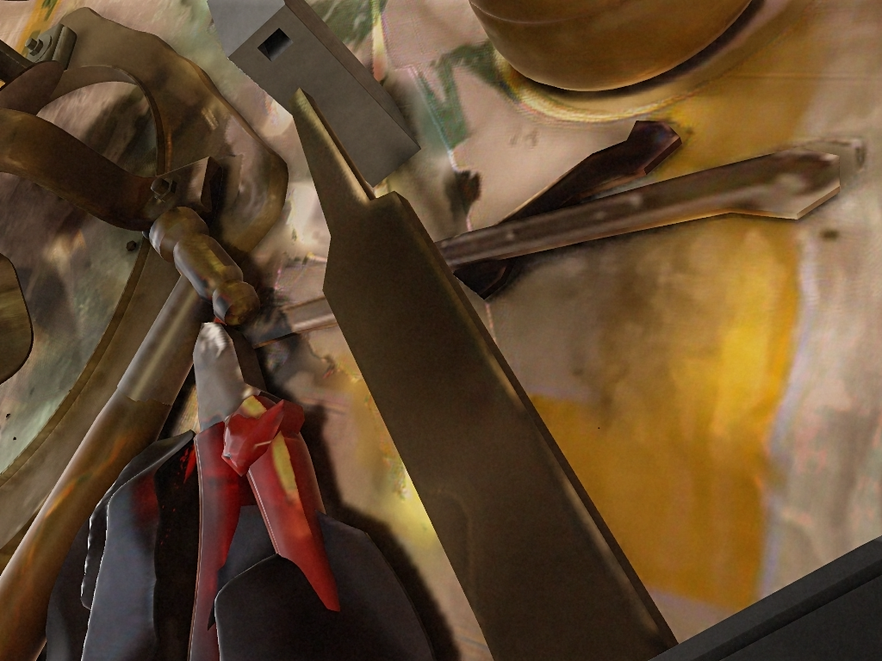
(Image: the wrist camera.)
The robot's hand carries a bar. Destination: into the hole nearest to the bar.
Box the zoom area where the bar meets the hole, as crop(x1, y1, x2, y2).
crop(170, 0, 370, 200)
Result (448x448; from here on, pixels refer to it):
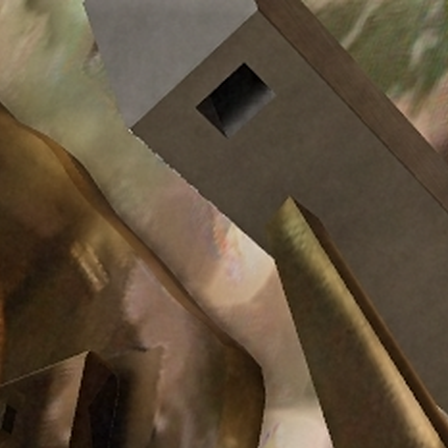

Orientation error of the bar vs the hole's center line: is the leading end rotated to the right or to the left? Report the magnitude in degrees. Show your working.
Leading end at (290, 221)
30 mm back along its center line: (364, 380)
If it were straight, that would be at (361, 384)
The difference has a component of 4.2 px to the right
At about 9.66 px/mm, that's 4.2 / 9.66 = 0.4 mm
Its back end leans asin(0.4 / 30) = 1° that way, so its leading end points to the left
=> 1° left

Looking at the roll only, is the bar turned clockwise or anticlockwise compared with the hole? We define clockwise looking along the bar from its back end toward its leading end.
anticlockwise

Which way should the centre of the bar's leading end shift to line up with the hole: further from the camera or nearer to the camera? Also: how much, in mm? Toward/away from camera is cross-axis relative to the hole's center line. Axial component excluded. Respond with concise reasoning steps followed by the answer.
Leading end at (290, 221), hole at (235, 101)
Gap along the axis ≈ 18.9 mm
Pushed straight in, it lands at (252, 134)
Its miss has a component of 37.0 px further from the camera
Scale that way ≈ 7.86 px/mm
Offset = 37.0 / 7.86 = 4.7 mm
=> 4.7 mm nearer
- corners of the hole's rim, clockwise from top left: (194, 107), (244, 62), (276, 95), (227, 139)
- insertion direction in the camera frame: [-0.36, -0.75, 0.56]
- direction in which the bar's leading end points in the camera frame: [-0.37, -0.73, 0.57]
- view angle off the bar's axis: 34°
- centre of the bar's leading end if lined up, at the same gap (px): (273, 188)
